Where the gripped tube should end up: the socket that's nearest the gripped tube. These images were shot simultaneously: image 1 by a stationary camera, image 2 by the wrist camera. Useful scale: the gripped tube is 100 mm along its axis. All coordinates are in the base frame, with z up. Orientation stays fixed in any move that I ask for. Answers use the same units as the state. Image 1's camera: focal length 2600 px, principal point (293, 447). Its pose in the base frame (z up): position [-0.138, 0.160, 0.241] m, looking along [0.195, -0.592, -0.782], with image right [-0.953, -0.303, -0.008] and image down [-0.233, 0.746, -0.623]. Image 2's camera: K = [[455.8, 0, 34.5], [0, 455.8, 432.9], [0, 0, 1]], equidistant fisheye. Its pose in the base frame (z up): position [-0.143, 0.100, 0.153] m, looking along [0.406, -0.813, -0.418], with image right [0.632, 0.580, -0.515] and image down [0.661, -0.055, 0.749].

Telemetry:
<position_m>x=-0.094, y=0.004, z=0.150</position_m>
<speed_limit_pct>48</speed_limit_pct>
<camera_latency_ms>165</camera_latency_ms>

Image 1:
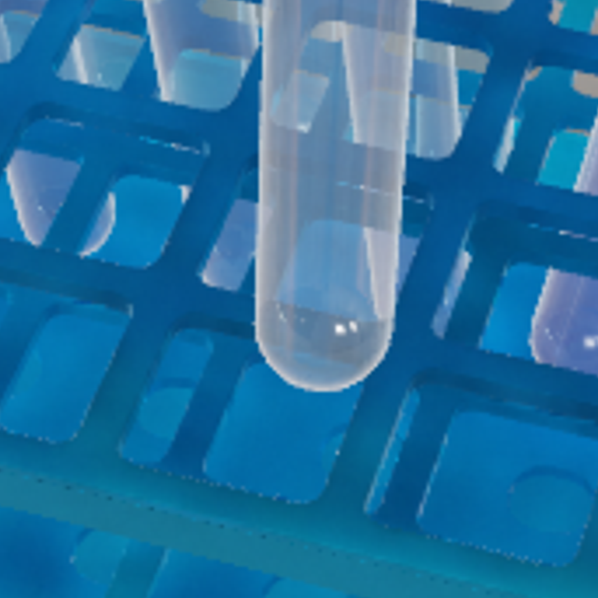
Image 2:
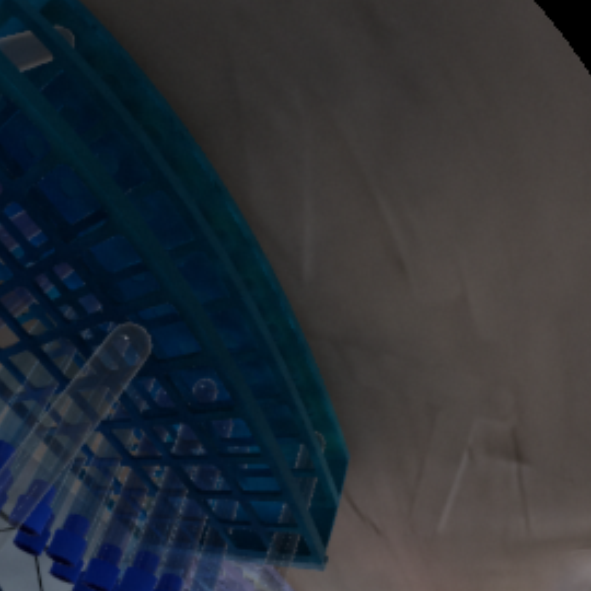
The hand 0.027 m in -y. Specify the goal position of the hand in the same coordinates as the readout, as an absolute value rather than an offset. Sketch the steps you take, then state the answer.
Now at x=-0.094, y=0.004, z=0.150
Move by x=0.000, y=-0.027, z=0.000
x: -0.094 + 0.000 = -0.094
y: 0.004 - 0.027 = -0.023
z: 0.150 + 0.000 = 0.150
=> x=-0.094, y=-0.023, z=0.150
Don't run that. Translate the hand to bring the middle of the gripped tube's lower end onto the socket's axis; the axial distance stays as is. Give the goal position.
x=-0.087, y=0.004, z=0.150
